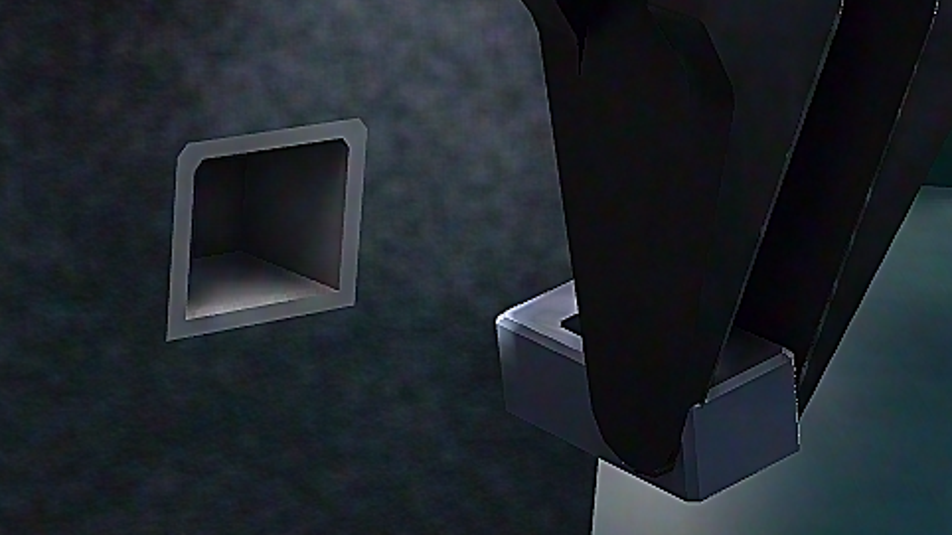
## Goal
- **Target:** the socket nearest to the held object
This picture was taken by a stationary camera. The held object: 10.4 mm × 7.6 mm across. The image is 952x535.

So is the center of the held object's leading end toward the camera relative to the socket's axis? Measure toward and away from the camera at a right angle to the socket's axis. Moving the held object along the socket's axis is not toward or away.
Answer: no

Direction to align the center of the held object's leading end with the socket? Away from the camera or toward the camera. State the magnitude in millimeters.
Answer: toward, 11.0 mm

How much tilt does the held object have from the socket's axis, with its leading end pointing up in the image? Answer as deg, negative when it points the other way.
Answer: +3

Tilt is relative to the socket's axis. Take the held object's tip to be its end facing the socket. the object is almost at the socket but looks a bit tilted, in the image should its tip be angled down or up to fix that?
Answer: its tip should be angled down.

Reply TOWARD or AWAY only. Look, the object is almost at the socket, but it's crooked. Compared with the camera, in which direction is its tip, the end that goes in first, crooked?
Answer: AWAY

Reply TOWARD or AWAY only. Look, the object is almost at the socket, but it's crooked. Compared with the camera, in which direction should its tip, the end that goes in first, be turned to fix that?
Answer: TOWARD

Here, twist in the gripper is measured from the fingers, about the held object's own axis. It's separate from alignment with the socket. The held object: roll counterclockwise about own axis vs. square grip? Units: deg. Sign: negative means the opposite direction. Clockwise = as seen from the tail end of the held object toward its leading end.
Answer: +17

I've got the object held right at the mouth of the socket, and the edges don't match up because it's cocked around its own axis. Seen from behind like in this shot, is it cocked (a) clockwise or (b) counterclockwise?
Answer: b

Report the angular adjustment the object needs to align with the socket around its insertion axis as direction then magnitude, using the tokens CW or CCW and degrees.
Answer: CW 14

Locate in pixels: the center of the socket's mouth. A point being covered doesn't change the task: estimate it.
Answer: (268, 227)

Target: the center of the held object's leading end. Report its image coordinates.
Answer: (550, 335)

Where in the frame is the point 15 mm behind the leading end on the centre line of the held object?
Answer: (698, 404)

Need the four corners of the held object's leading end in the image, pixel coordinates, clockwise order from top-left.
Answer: (490, 314), (600, 263), (608, 355), (500, 408)

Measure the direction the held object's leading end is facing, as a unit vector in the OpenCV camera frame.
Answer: [-0.52, -0.24, 0.82]

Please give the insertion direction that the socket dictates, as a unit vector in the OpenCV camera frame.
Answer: [-0.57, -0.21, 0.79]

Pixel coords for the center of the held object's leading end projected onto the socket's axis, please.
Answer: (451, 299)

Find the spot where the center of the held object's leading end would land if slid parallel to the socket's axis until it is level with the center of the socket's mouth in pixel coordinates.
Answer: (366, 262)

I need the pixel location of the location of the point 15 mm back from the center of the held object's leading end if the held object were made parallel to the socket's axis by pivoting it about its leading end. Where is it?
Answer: (707, 397)
